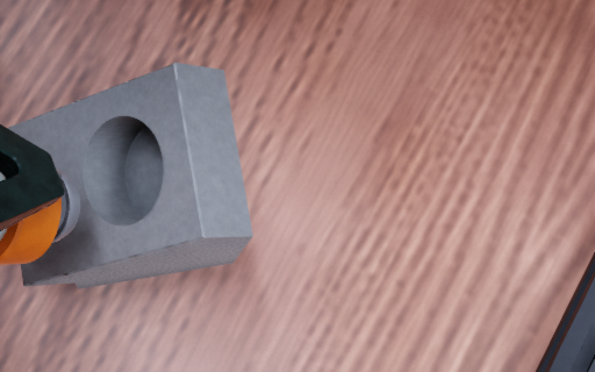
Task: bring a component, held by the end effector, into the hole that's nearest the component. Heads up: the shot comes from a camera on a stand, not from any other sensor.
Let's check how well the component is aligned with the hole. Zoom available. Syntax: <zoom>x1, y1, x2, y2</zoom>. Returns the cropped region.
<zoom>0, 70, 280, 350</zoom>
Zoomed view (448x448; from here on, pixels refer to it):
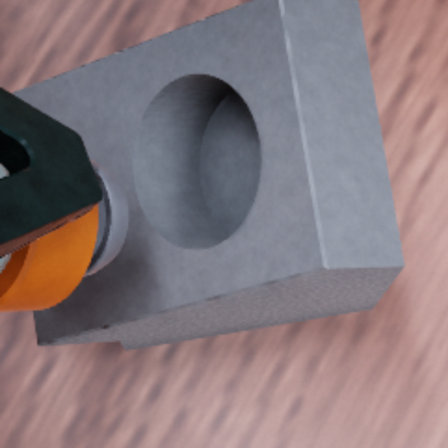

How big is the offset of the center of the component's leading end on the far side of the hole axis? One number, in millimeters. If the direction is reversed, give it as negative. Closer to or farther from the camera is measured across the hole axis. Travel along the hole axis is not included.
-1

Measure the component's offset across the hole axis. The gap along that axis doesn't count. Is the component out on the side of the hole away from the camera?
No
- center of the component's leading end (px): x=94, y=217
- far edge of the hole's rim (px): x=132, y=161

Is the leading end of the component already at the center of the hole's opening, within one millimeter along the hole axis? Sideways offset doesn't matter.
no
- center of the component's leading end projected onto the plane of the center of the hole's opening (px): x=197, y=217
